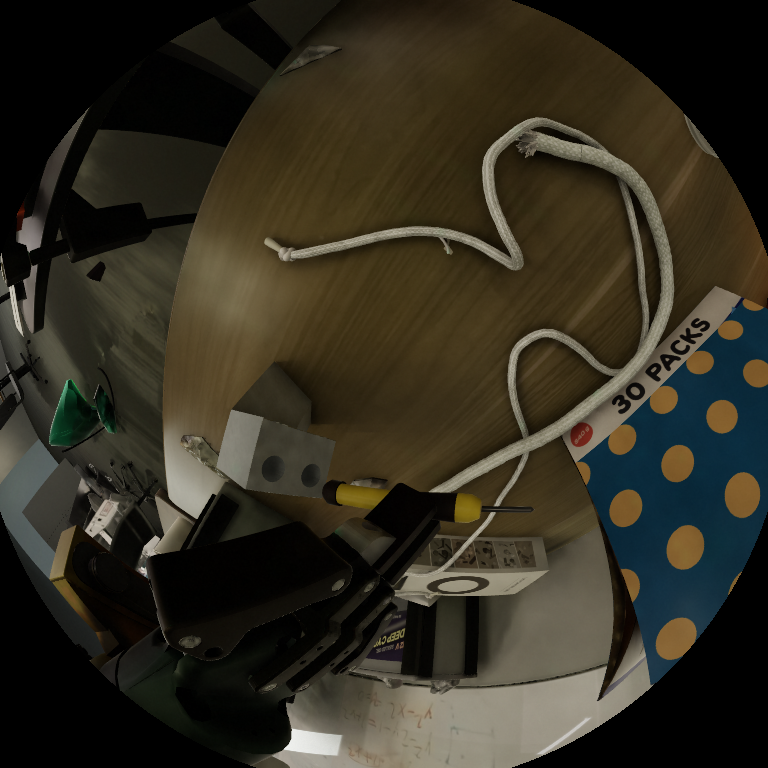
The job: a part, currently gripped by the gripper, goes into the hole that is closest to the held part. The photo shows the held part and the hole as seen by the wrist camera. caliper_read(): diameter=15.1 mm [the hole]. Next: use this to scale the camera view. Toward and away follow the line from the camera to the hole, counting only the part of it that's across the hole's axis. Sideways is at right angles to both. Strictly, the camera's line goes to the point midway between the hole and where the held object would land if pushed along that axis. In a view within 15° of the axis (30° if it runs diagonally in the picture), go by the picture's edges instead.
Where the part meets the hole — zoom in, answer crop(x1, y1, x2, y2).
crop(230, 410, 400, 580)
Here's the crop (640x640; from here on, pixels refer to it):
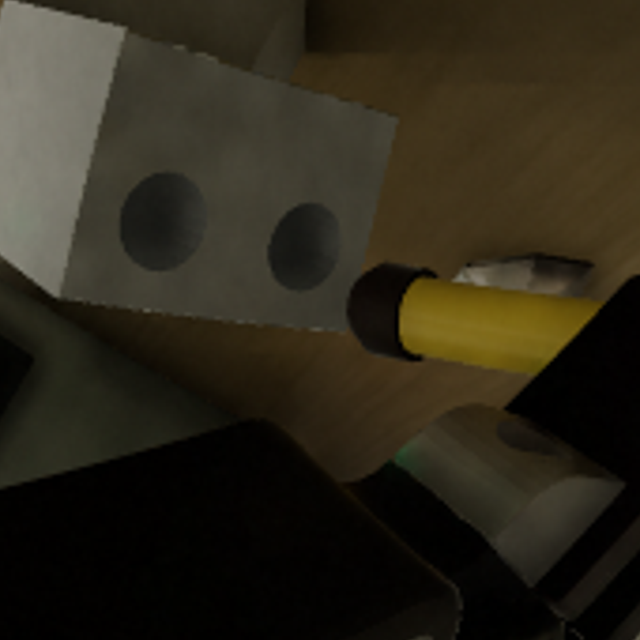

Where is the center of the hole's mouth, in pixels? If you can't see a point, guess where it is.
(305, 247)

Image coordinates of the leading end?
(366, 305)

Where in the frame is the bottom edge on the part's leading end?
(357, 345)

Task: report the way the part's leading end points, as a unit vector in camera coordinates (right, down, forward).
[-0.92, 0.03, 0.39]

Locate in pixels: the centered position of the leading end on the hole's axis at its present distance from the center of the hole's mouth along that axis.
(400, 284)

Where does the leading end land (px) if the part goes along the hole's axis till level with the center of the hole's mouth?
(272, 265)

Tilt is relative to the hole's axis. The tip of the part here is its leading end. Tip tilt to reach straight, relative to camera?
11° away from the camera.

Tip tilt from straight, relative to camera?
11° toward the camera.

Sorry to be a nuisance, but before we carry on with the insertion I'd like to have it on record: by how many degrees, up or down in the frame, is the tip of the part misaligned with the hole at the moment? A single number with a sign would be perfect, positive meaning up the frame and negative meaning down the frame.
-10°

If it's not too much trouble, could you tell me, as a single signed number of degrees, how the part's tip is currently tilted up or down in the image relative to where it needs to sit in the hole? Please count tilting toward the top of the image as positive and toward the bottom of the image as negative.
-10°

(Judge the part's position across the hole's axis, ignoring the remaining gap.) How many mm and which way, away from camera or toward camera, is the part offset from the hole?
5 mm toward the camera.

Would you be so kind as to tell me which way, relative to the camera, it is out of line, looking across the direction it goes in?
Toward the camera

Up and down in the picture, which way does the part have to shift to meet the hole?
Up

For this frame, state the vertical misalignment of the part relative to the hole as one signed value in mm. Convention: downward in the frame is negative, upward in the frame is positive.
-5 mm

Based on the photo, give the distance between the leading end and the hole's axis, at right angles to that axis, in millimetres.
7 mm
